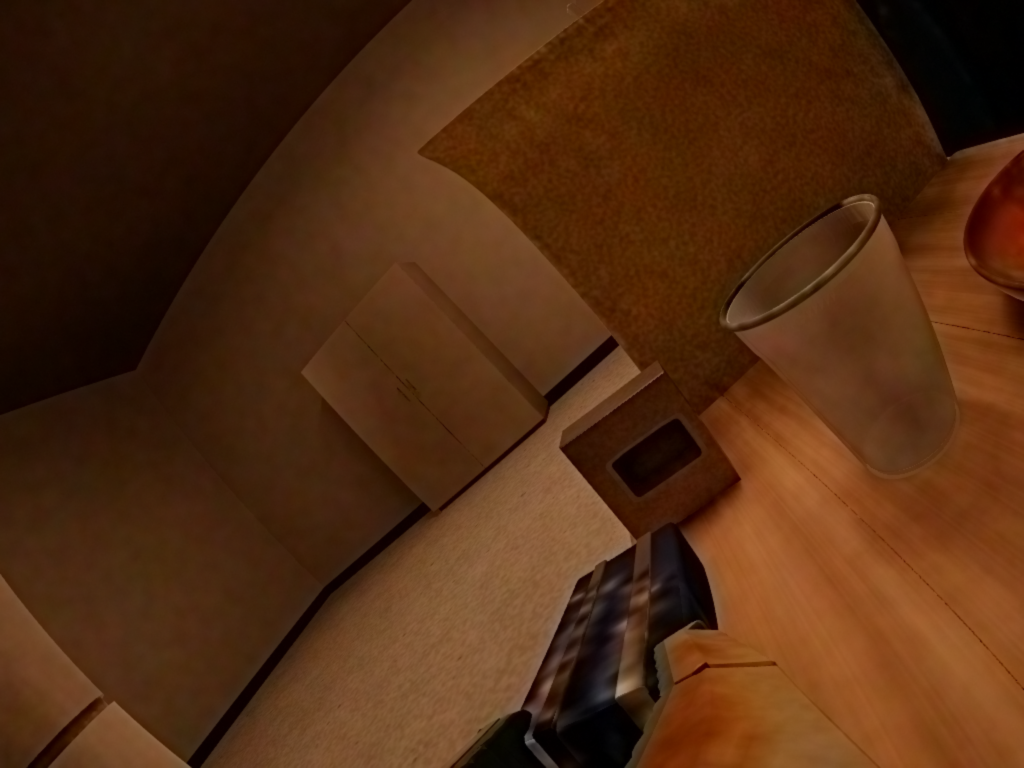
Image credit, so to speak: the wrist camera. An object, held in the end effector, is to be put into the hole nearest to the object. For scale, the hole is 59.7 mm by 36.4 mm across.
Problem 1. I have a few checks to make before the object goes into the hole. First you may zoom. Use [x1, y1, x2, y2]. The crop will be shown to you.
[390, 238, 920, 768]
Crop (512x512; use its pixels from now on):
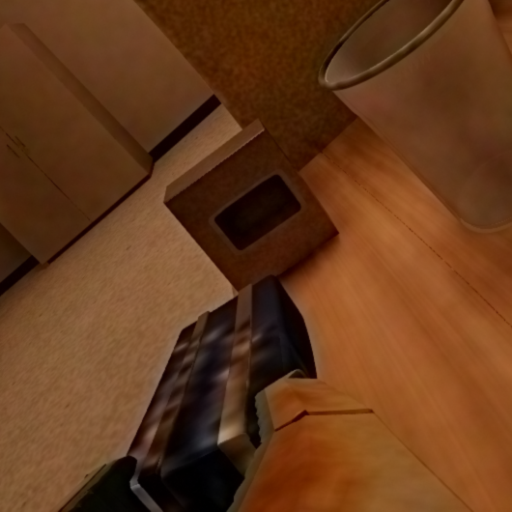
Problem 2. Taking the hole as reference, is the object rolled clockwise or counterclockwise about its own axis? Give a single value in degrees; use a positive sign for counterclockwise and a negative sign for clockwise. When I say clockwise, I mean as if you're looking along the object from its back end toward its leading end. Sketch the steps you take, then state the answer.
Across its leading end, its midline runs from (196, 352) to (288, 295)
Matched to the hole, that would run from (197, 352) to (287, 294)
So it's rolled about 1° clockwise
Final answer: -1
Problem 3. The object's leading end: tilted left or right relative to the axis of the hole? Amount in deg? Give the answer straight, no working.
right, 2 degrees
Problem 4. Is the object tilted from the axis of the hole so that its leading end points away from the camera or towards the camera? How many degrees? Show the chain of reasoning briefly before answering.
Leading end at (241, 325)
50 mm back along its center line: (238, 365)
If it were straight, that would be at (247, 391)
The difference has a component of 24.2 px towards the camera
At about 1.75 px/mm, that's 24.2 / 1.75 = 13.8 mm
Its back end leans asin(13.8 / 50) = 16° that way, so its leading end points away from the camera
Final answer: away, 16 degrees
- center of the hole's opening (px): (257, 213)
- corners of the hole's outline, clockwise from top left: (211, 218), (276, 171), (303, 208), (239, 252)
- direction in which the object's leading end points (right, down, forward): [0.26, 0.02, 0.97]
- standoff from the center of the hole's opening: 138.7 mm
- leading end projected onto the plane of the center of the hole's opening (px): (229, 218)
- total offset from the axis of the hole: 21.5 mm
